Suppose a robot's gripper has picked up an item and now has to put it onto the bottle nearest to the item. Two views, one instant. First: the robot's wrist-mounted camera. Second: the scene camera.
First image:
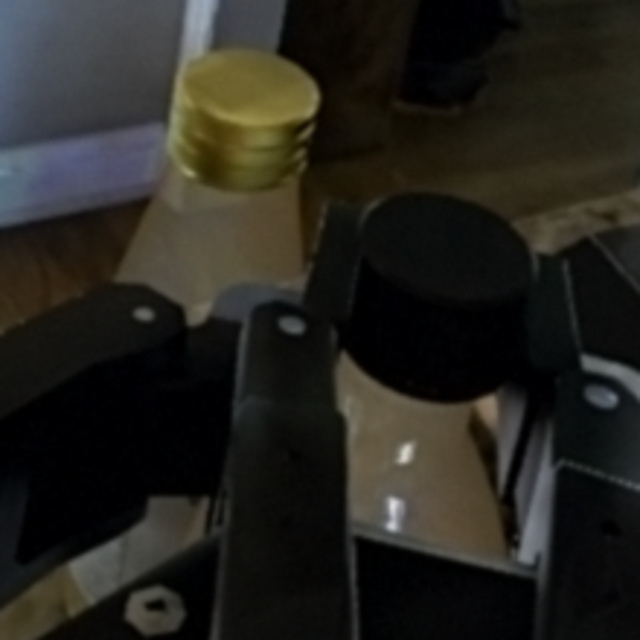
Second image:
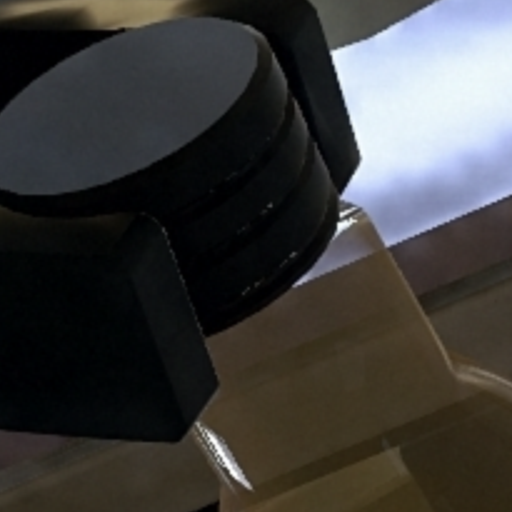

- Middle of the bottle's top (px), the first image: (413, 340)
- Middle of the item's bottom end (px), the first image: (424, 337)
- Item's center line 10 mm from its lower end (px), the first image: (437, 285)
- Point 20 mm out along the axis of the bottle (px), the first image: (438, 245)
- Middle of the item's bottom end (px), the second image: (195, 259)
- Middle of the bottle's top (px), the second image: (254, 283)
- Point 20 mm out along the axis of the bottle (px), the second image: (153, 115)
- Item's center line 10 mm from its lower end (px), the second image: (153, 174)
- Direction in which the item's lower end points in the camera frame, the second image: [0.36, 0.80, 0.48]
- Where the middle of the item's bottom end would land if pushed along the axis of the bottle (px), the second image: (217, 296)
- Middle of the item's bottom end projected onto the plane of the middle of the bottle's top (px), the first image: (419, 358)

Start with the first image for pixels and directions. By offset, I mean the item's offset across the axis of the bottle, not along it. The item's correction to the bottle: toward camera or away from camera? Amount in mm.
Away from camera, 3.5 mm.

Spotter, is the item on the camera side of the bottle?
Yes

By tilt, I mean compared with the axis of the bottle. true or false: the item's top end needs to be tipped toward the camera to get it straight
true

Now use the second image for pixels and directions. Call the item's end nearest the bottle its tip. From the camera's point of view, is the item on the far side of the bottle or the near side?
The far side

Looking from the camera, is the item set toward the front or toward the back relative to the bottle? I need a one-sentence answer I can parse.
It is set toward the back.
